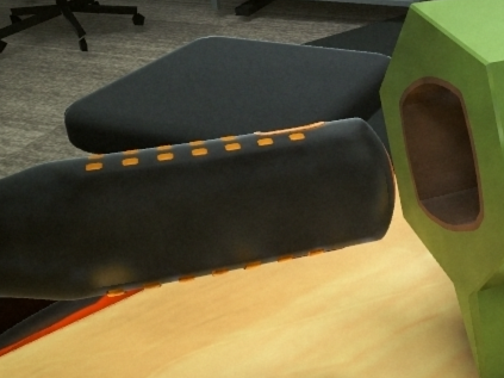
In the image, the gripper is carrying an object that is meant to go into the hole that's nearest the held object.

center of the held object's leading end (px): (390, 175)
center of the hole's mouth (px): (437, 154)
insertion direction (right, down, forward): [0.93, -0.19, 0.33]
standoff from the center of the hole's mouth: 11.2 mm
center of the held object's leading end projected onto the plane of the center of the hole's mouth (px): (436, 164)
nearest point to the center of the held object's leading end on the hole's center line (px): (390, 164)
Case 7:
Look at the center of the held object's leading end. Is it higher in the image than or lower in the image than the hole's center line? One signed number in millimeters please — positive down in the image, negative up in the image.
2.1
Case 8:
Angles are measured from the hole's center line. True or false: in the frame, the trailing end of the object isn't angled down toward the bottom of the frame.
True
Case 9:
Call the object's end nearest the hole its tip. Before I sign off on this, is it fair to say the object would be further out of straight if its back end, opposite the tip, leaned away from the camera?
Yes
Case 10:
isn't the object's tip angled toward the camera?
yes
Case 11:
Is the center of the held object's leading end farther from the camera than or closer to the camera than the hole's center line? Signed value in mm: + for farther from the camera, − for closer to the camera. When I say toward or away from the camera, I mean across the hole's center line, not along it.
1.6
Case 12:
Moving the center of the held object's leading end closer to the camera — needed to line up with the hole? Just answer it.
yes
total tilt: 4°
